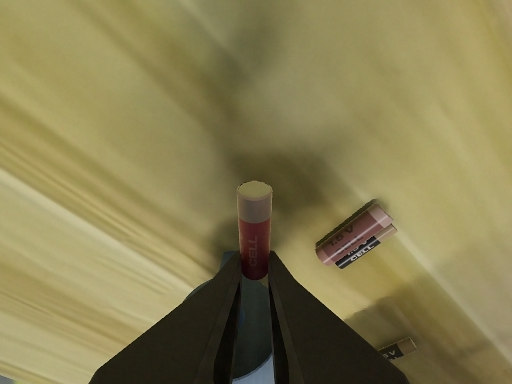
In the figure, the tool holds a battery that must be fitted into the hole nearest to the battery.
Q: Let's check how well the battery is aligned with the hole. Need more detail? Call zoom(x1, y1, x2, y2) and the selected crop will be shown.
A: zoom(140, 120, 390, 370)
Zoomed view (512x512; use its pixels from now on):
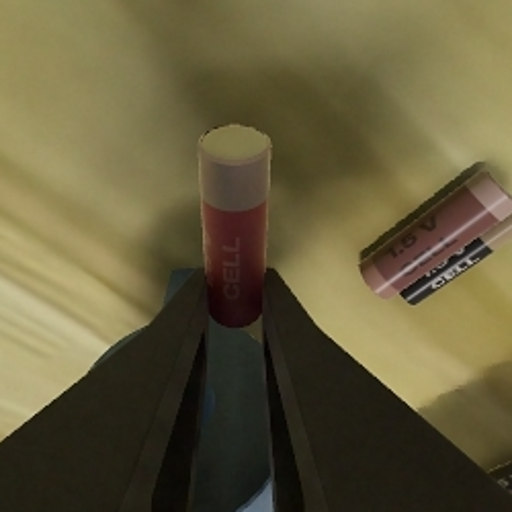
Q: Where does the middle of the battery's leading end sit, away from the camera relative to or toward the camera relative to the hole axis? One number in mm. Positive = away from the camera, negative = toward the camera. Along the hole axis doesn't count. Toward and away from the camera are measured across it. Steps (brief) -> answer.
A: Leading end at (235, 307), hole at (180, 402)
Gap along the axis ≈ 18.8 mm
Pushed straight in, it lands at (235, 357)
Its miss has a component of 39.3 px away from the camera
Scale that way ≈ 3.46 px/mm
Offset = 39.3 / 3.46 = 11.4 mm
Answer: 11.4
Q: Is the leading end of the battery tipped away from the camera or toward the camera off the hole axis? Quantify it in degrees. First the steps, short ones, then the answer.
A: Leading end at (235, 307)
50 mm back along its center line: (234, 143)
If it were straight, that would be at (234, 130)
The difference has a component of 11.6 px toward the camera
At about 2.18 px/mm, that's 11.6 / 2.18 = 5.3 mm
Its back end leans asin(5.3 / 50) = 6° that way, so its leading end points away from the camera
Answer: 6° away
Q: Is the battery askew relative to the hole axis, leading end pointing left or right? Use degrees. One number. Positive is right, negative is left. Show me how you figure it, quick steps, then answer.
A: Leading end at (235, 307)
50 mm back along its center line: (234, 143)
If it were straight, that would be at (234, 130)
The difference has a component of 2.0 px left
At about 4.96 px/mm, that's 2.0 / 4.96 = 0.4 mm
Its back end leans asin(0.4 / 50) = 0° that way
Answer: 0
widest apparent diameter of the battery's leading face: 54 px
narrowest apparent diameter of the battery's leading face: 46 px
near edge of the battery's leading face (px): (238, 331)
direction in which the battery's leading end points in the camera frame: [0.00, 0.84, 0.54]
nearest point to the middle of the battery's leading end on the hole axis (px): (176, 350)
